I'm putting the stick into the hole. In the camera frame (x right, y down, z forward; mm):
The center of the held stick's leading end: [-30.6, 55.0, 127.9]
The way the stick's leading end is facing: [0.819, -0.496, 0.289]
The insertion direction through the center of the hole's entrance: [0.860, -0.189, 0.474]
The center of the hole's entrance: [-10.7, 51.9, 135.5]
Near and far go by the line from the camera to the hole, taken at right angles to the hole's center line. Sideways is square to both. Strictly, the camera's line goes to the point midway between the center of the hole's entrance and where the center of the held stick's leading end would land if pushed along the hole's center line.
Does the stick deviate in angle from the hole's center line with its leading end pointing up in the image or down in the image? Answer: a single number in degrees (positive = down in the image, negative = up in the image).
-13
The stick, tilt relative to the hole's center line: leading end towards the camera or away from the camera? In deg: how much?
16° towards
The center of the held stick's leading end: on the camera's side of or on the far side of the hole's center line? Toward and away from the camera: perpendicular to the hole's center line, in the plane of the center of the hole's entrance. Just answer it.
far side
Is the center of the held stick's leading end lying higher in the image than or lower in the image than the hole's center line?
higher
